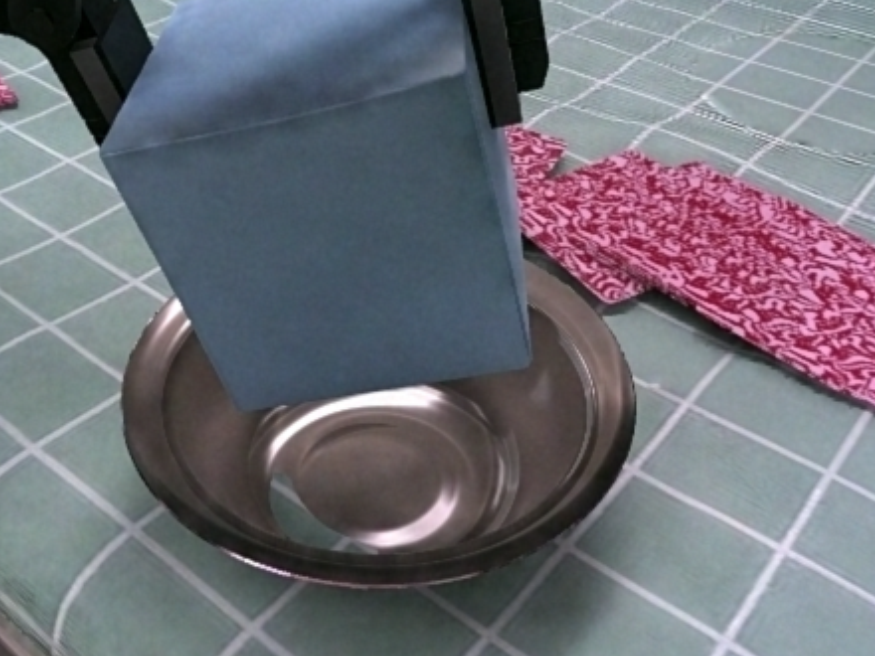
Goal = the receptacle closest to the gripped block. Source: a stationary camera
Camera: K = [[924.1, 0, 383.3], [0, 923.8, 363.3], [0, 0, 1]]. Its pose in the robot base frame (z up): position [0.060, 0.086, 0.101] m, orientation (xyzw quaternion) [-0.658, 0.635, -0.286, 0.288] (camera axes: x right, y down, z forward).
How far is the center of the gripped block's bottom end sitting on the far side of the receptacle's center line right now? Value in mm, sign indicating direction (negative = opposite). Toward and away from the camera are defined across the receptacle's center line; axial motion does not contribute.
0.6
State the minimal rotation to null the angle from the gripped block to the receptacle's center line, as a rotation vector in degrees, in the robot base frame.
[16, 1, 0]
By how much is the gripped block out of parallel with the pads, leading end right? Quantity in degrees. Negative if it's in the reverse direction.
0
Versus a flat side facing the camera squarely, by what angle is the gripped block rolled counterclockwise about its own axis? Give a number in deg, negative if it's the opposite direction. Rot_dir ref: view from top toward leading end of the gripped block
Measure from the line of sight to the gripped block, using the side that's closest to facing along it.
-15
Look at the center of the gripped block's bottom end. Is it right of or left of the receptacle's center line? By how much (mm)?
Right, 1.8 mm
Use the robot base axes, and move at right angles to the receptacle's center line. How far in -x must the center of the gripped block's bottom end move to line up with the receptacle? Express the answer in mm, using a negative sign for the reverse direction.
0.7
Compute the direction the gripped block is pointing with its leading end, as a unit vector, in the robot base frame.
[0.02, -0.27, -0.96]
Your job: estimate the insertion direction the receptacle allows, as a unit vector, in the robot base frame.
[0.00, 0.00, -1.00]
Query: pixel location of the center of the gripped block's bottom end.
(386, 291)
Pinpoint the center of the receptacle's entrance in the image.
(378, 370)
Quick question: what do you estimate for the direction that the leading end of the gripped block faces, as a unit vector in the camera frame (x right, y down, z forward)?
[0.26, 0.71, 0.65]
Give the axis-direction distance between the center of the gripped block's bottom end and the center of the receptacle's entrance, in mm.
26.1 mm
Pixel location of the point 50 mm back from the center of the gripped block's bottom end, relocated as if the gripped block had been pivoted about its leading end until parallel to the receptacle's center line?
(389, 102)
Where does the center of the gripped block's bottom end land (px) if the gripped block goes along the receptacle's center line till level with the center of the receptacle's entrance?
(384, 369)
